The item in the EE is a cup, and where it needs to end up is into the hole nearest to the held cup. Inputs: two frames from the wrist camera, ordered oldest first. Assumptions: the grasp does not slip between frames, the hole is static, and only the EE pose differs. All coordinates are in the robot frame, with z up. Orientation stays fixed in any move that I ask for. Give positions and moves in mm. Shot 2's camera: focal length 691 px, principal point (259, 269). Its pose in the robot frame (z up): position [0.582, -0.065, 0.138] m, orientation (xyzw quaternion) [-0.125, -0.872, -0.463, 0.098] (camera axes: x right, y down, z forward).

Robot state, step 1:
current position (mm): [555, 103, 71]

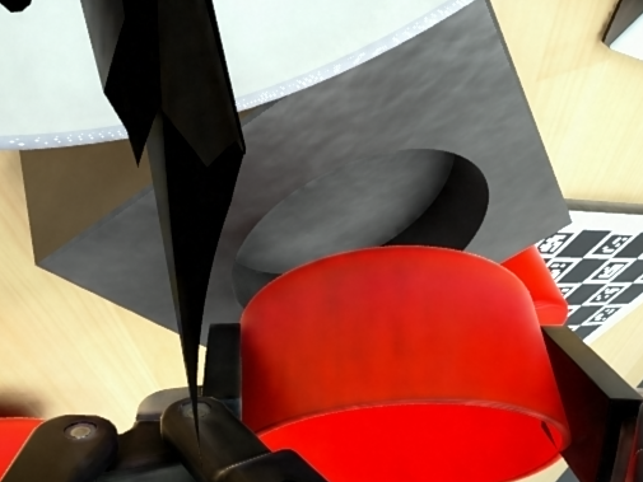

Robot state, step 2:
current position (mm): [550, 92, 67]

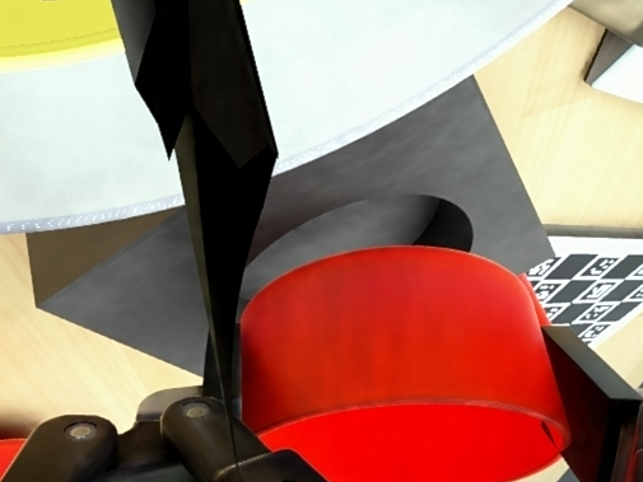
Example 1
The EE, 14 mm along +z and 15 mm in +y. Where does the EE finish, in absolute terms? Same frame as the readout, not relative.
[550, 107, 81]
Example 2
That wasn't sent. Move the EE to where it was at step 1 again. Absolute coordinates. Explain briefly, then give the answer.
Now at [550, 92, 67]
Move by [5, 11, 4]
x: 550 + 5 = 555
y: 92 + 11 = 103
z: 67 + 4 = 71
So: [555, 103, 71]
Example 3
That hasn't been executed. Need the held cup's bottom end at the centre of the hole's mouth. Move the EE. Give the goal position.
[549, 114, 42]
